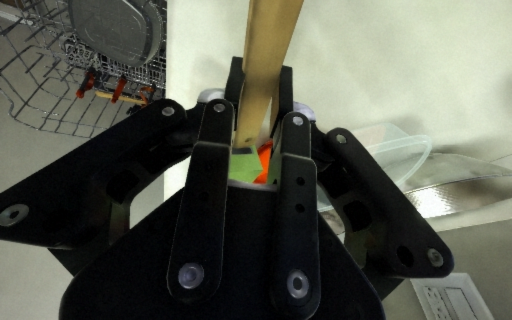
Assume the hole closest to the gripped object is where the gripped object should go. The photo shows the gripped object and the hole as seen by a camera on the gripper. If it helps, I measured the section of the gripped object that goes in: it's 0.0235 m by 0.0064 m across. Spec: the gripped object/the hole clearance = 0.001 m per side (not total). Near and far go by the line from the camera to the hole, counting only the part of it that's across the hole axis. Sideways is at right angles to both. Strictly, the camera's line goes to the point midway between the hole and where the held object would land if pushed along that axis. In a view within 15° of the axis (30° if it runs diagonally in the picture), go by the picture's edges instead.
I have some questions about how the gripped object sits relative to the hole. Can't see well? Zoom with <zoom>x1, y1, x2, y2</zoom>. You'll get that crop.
<zoom>210, 90, 310, 190</zoom>
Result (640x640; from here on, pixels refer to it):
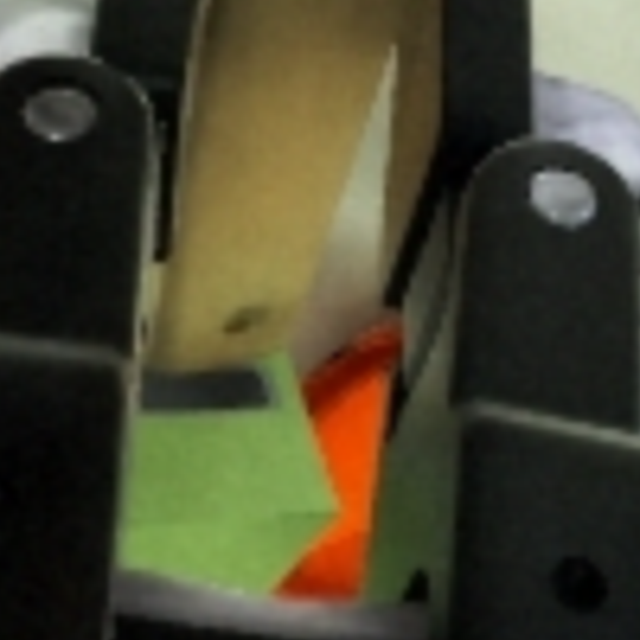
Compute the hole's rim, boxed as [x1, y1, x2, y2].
[119, 367, 270, 412]
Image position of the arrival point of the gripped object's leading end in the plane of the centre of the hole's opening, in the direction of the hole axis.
(195, 384)
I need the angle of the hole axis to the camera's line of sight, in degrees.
39.8
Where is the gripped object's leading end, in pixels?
(215, 351)
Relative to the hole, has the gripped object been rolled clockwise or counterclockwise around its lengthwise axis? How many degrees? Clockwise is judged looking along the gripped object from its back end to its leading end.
0.4° counterclockwise
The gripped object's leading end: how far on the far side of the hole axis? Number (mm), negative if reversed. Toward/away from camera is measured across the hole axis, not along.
0.7
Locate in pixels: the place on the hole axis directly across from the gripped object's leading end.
(216, 356)
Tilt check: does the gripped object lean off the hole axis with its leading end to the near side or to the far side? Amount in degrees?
18.7° to the far side
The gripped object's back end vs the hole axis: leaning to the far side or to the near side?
near side
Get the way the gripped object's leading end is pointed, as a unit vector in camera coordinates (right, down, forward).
[-0.16, 0.32, 0.93]
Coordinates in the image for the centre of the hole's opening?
(197, 389)
